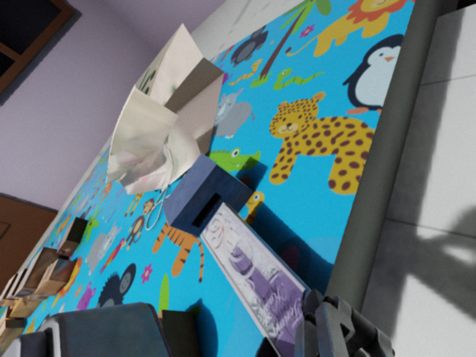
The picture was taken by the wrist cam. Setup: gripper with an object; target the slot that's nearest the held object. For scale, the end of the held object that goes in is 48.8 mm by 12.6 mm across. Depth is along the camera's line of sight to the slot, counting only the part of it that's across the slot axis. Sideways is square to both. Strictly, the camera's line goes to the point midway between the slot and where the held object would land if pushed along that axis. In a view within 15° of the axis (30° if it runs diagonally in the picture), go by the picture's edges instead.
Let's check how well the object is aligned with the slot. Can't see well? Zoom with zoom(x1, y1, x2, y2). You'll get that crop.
zoom(150, 120, 340, 310)
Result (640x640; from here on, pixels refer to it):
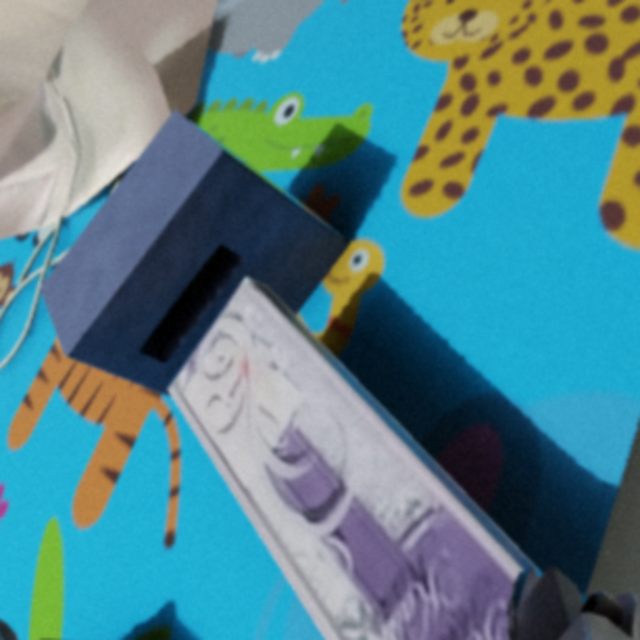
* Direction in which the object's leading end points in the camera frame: [-0.55, -0.44, 0.71]
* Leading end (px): (216, 336)
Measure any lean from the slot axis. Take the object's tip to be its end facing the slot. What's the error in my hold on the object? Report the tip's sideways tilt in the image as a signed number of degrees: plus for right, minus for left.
-2.3°
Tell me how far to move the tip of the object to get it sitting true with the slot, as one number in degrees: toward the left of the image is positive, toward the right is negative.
-2.3°
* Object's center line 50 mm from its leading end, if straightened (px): (281, 429)
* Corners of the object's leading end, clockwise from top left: (245, 275), (266, 285), (189, 394), (165, 388)
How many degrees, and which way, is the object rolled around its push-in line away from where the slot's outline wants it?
3.0° counterclockwise.
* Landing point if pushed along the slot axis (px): (193, 303)
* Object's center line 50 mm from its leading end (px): (293, 434)
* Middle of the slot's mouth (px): (192, 304)
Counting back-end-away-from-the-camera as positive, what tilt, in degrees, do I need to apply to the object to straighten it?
-6.3 degrees
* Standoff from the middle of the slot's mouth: 23 mm
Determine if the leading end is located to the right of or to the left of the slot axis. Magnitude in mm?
Right, 1 mm
